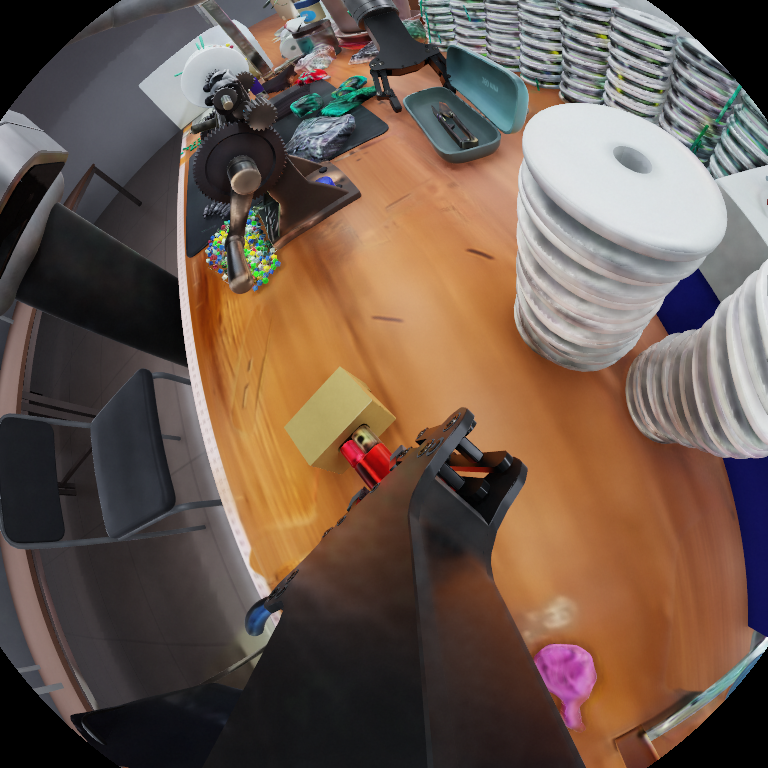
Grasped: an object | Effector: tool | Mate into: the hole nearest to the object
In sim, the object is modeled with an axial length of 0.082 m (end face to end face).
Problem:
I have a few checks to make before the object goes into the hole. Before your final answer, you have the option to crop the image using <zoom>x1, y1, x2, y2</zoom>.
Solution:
<zoom>310, 390, 410, 490</zoom>
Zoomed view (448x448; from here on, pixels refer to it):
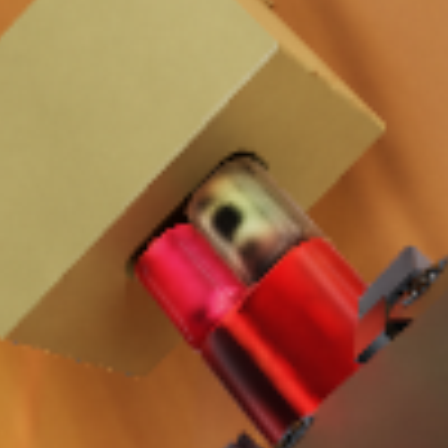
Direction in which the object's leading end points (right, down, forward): [-0.56, -0.51, 0.65]
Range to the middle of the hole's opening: 18.4 cm
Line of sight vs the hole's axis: 60 degrees
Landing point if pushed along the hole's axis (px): (192, 213)
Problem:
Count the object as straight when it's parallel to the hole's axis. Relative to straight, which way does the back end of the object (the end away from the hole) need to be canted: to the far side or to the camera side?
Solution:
Far side
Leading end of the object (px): (196, 217)
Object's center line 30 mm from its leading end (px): (330, 378)
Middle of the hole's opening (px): (197, 220)
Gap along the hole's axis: 0.8 mm
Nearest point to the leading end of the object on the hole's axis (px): (201, 224)
